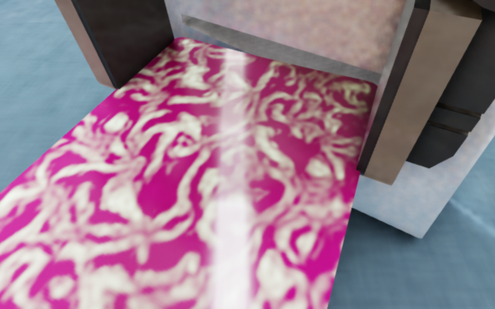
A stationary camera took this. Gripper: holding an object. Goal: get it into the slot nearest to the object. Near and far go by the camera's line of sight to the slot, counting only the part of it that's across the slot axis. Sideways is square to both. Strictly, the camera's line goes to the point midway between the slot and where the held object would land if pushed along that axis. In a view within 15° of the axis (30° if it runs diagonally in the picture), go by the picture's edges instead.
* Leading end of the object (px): (268, 58)
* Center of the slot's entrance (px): (274, 52)
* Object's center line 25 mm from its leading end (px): (221, 128)
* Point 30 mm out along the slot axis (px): (206, 124)
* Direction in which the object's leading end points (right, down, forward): [0.40, -0.65, 0.65]
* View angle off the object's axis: 44°
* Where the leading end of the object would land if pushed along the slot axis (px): (274, 51)
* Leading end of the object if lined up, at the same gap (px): (268, 58)
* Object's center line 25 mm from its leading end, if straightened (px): (210, 118)
